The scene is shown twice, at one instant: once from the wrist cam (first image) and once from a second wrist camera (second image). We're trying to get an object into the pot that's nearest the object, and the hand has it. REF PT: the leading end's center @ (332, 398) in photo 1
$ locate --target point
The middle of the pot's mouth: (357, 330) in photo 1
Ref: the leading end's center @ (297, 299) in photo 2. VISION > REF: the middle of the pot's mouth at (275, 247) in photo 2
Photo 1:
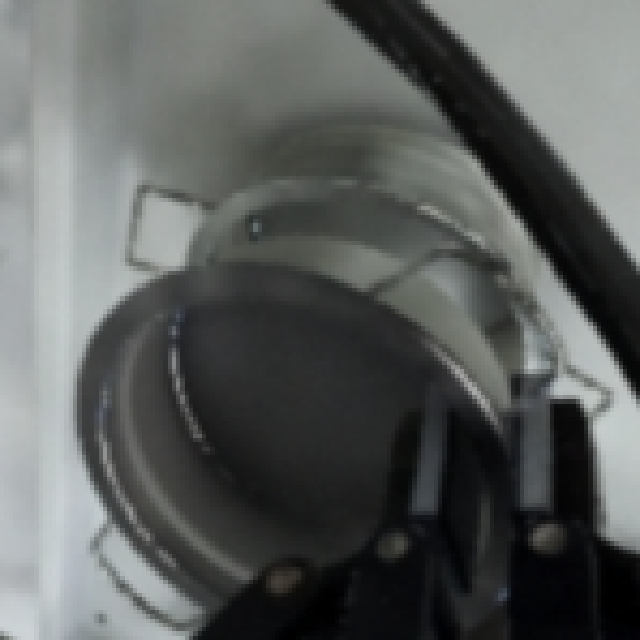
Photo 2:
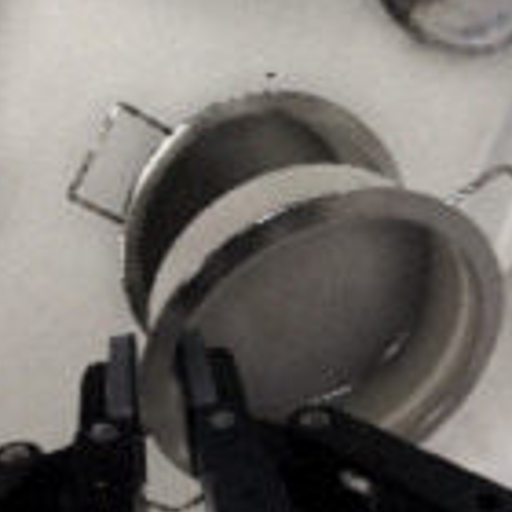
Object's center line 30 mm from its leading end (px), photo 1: (283, 480)
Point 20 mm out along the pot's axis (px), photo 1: (334, 389)
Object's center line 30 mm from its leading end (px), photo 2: (335, 365)
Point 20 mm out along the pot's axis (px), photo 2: (299, 263)
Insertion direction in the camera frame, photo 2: [-0.26, -0.15, 0.95]
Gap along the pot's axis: 28.8 mm
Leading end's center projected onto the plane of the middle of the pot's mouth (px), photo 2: (263, 273)
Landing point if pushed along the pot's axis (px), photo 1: (366, 310)
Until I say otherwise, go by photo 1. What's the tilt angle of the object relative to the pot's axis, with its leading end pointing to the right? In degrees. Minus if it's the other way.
6
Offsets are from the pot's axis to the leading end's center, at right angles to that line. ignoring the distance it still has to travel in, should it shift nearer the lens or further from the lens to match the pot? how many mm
further from the lens, 8.9 mm
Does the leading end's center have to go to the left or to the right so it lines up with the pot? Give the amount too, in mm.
Left, 0.2 mm
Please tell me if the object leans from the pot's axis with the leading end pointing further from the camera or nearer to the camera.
Further
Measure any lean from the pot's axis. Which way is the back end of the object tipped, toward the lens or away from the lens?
Toward the lens
